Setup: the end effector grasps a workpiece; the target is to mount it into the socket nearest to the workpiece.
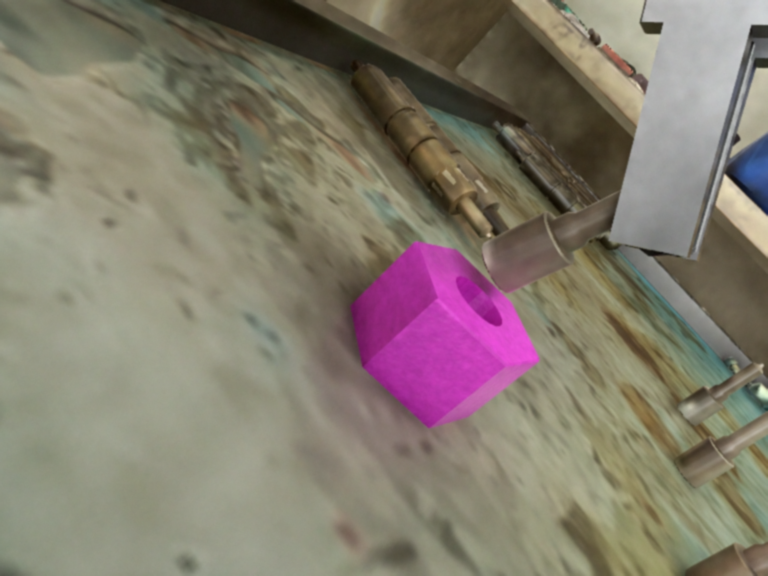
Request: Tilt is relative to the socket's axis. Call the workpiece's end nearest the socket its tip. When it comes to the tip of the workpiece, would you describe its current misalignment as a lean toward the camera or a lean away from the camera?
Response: Away
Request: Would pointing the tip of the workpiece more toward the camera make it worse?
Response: No
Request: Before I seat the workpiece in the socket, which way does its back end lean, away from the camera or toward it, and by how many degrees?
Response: Toward the camera, by 5 degrees.
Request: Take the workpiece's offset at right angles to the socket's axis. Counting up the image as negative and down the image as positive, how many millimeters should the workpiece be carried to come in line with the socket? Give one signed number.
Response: +3.1 mm
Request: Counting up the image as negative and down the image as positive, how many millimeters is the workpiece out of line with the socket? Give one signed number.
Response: -3.1 mm
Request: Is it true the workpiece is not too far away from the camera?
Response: No
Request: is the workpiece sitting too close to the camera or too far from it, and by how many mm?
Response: too far from the camera, 9.8 mm
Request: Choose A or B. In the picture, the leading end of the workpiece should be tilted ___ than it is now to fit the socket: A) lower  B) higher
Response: A
